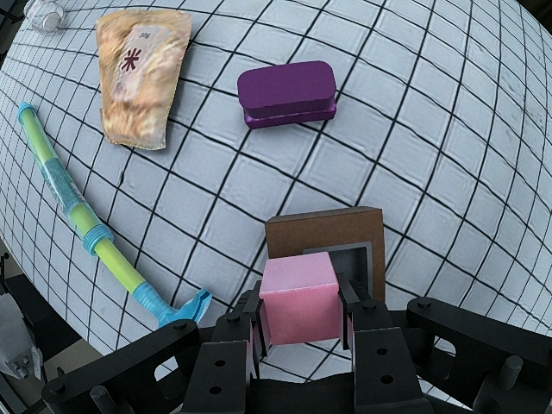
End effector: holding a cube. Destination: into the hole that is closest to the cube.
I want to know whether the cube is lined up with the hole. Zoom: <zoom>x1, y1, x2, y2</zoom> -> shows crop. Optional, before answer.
<zoom>230, 150, 460, 380</zoom>
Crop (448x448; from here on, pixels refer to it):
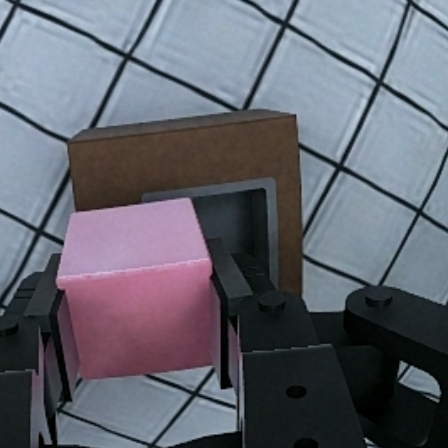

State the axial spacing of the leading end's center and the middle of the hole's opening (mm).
6 mm

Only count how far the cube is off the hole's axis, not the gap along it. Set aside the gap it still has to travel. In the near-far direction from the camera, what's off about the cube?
It's too near the camera.

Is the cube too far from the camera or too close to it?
Too close to the camera, by 6 mm.

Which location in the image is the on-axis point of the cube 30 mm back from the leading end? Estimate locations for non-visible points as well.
(141,321)

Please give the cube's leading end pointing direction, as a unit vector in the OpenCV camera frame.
[0.06, -0.24, 0.97]

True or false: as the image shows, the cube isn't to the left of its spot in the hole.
False

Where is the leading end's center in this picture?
(137,254)

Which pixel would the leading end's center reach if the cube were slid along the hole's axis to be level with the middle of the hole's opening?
(137,247)

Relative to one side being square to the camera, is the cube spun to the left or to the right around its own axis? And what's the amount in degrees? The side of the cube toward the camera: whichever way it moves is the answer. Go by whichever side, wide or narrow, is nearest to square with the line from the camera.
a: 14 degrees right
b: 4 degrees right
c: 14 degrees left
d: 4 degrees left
d

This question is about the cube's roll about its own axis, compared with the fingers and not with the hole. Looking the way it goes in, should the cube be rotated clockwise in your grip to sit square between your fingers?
Yes

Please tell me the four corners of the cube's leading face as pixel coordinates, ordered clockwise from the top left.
(69,211), (190,195), (198,290), (89,304)

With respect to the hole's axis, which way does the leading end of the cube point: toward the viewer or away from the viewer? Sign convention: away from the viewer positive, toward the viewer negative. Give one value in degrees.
-11

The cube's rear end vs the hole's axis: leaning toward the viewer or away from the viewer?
away

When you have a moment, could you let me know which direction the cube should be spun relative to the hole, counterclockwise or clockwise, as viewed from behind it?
Clockwise

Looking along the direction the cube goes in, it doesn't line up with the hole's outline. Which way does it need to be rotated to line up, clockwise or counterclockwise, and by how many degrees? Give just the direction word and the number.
clockwise 2
